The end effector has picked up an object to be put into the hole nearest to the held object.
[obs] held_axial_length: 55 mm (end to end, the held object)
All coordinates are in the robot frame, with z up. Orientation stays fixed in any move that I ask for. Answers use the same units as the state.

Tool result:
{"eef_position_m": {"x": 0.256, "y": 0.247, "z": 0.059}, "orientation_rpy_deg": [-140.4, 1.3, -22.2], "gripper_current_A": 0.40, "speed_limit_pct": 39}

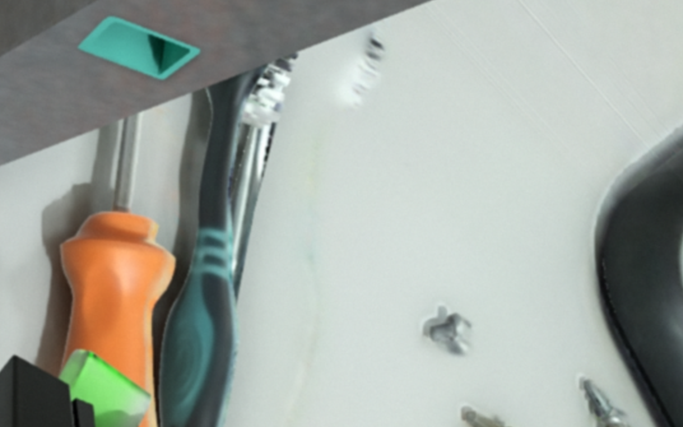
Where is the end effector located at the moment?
{"x": 0.256, "y": 0.247, "z": 0.059}

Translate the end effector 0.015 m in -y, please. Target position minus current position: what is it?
{"x": 0.000, "y": -0.015, "z": 0.000}
